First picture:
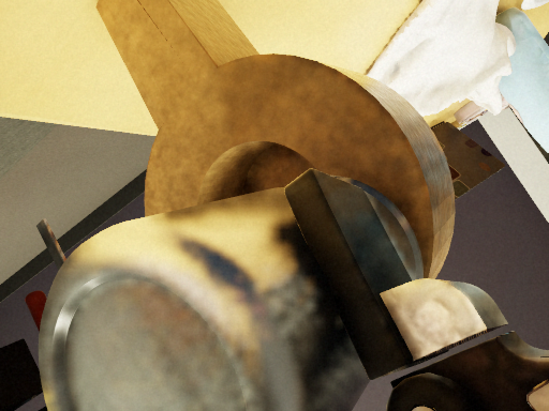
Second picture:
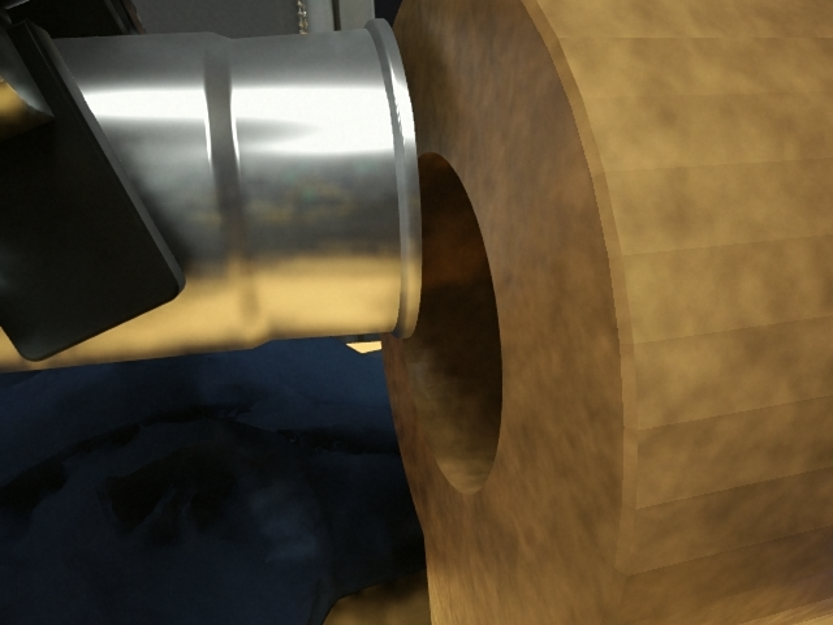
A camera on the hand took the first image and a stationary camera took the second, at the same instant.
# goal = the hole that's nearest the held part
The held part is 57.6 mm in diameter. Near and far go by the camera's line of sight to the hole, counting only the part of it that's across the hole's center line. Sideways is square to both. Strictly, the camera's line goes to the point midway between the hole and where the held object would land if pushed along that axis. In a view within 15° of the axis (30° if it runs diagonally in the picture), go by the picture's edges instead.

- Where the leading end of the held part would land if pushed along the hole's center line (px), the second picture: (406, 186)
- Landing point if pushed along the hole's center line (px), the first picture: (332, 263)
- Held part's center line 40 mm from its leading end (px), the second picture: (169, 204)
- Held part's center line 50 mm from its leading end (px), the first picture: (249, 320)

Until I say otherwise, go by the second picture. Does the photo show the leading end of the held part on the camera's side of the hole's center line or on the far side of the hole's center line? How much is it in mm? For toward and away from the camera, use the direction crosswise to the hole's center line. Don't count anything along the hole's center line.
Far side, 12 mm
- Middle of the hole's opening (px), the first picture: (262, 225)
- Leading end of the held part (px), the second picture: (389, 187)

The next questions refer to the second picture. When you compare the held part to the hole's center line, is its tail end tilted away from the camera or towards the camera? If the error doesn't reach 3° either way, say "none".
Away
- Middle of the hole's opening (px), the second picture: (436, 323)
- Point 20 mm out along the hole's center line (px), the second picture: (322, 337)
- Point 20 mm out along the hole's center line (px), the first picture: (228, 238)
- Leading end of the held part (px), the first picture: (328, 265)
